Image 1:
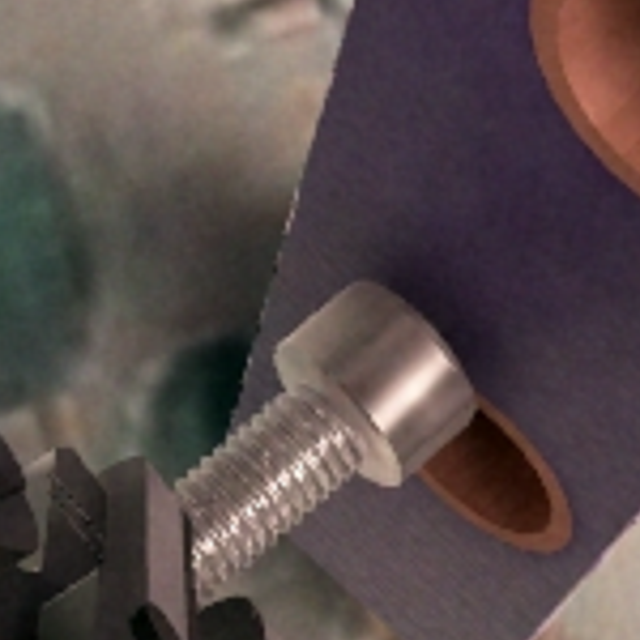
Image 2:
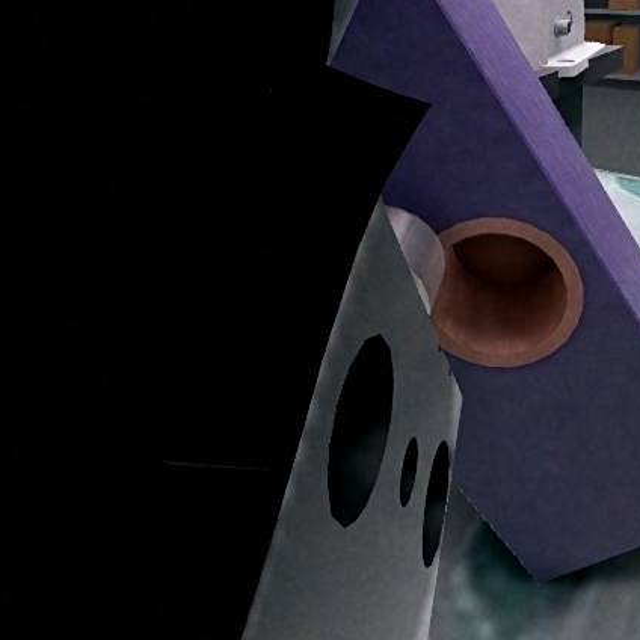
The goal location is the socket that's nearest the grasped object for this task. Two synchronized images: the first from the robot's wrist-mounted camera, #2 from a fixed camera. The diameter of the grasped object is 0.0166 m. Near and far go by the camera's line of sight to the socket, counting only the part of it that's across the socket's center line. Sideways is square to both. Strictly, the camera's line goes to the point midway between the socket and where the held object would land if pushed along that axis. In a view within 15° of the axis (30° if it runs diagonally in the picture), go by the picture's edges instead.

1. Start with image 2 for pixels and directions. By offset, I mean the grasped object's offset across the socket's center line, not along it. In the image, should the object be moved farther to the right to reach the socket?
Yes

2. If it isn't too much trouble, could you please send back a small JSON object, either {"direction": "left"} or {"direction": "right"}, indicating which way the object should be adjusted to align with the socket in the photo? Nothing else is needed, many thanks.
{"direction": "right"}

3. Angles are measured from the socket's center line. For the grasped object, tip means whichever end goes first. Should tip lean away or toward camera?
away

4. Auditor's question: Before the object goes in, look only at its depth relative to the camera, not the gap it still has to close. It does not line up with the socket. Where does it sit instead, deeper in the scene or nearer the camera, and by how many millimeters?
Nearer the camera, 2 mm
